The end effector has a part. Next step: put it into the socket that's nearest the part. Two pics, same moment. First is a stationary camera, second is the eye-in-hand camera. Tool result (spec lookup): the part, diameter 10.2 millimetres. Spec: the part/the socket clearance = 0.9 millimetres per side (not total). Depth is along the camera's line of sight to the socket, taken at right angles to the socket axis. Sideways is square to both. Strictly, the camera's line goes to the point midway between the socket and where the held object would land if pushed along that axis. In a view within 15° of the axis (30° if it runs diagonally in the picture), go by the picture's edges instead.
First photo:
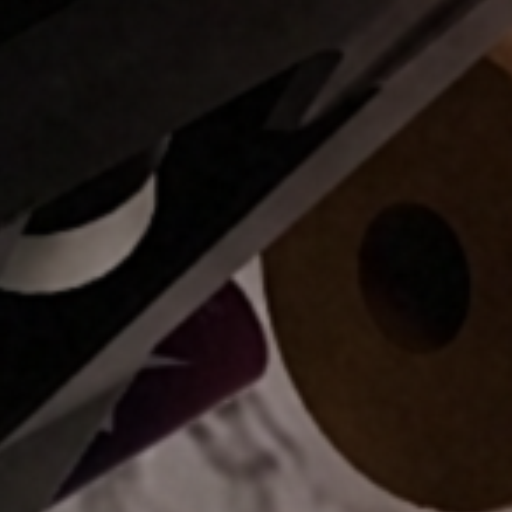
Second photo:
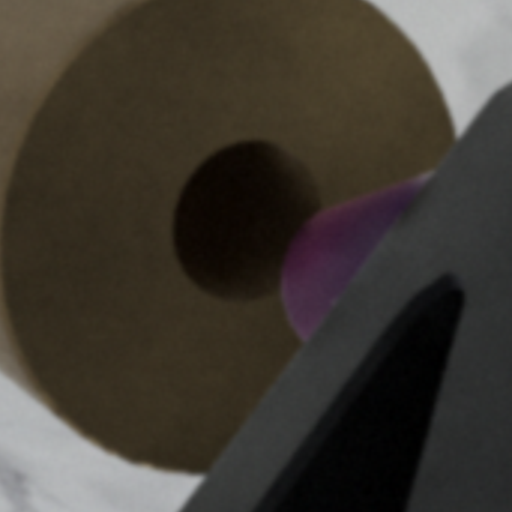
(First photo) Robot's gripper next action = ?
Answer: Swing the part's tail end 17.6° toward the top of the picture and 8.9° nearer to the camera, pivoting on its leading end. Shift the part 0.2 cm further from the camera. Then push it straight in.
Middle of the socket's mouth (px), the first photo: (411,278)
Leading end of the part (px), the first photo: (228,315)
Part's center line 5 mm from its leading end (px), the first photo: (172,349)
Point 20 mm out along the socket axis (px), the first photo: (203,319)
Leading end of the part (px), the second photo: (346,286)
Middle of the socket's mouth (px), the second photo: (248,221)
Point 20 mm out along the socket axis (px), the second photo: (378,276)
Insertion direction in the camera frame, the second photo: [-0.55, -0.03, 0.83]
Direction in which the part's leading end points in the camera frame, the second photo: [-0.56, 0.30, 0.77]
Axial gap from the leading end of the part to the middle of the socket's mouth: 1.9 cm
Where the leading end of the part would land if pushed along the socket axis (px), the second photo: (223,231)
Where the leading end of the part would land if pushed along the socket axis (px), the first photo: (430,276)
